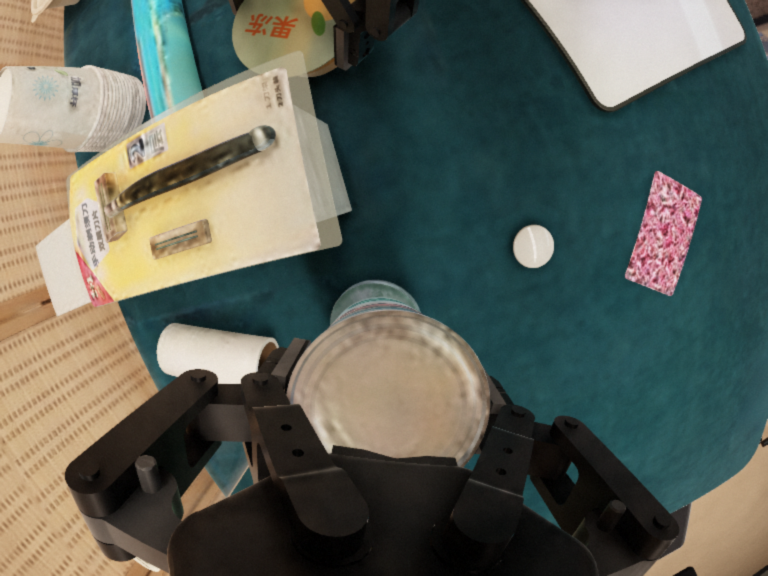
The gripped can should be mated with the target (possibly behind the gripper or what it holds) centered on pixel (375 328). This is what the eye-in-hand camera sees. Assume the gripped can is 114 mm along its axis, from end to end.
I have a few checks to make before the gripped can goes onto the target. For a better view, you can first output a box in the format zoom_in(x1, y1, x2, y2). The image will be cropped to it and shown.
zoom_in(170, 150, 590, 570)
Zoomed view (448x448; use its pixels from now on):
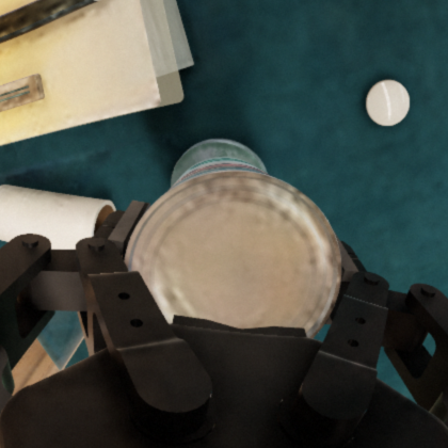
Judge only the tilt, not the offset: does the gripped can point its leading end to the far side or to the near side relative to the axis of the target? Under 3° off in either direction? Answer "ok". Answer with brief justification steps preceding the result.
Leading end at [223, 211]
50 mm back along its center line: [227, 230]
If it were straight, that would be at [209, 257]
The difference has a component of 27.8 px to the near side
At about 1.8 px/mm, that's 27.8 / 1.8 = 15.4 mm
Its back end leans asin(15.4 / 50) = 18° that way, so its leading end points to the far side
=> far side
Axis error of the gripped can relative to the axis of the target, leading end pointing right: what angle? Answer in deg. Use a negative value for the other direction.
-4
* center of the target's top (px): [218, 190]
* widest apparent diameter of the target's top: 99 px
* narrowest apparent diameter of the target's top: 90 px
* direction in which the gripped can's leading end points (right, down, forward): [-0.05, -0.01, 1.00]
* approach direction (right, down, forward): [0.12, -0.28, 0.95]
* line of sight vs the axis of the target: 24°
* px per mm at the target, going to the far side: 1.4
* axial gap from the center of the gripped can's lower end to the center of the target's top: 29.5 mm
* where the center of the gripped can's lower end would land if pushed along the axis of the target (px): [229, 191]
